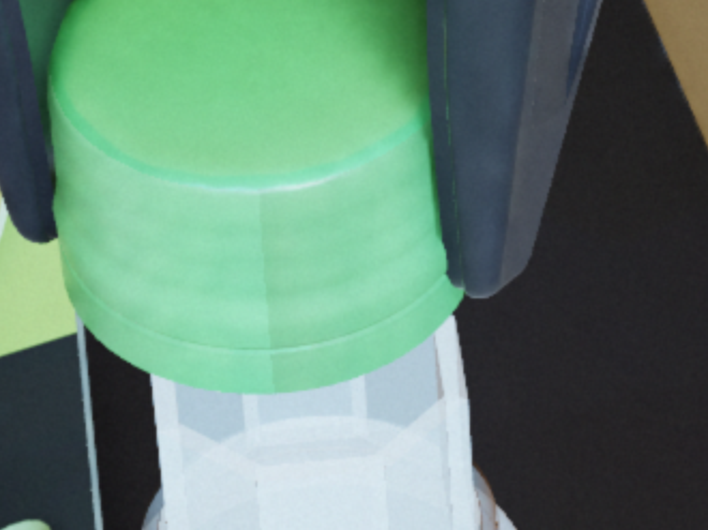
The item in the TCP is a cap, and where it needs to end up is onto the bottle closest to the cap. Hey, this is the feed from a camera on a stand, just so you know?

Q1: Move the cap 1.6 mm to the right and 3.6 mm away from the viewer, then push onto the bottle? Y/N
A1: No. That move goes the wrong way. Tilt the cap's back end 3° away from the viewer, pivoting on its lower end. Move the cap 1.6 mm to the right and 3.6 mm toward the viewer. Then slide it straight on.
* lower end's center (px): (269, 251)
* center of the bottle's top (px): (306, 373)
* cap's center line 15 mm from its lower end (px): (255, 67)
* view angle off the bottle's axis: 49°
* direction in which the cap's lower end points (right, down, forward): [0.02, 0.70, 0.71]
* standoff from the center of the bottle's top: 7.0 mm
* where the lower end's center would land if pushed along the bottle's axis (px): (277, 337)
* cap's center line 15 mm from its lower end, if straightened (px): (252, 59)
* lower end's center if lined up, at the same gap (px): (299, 286)
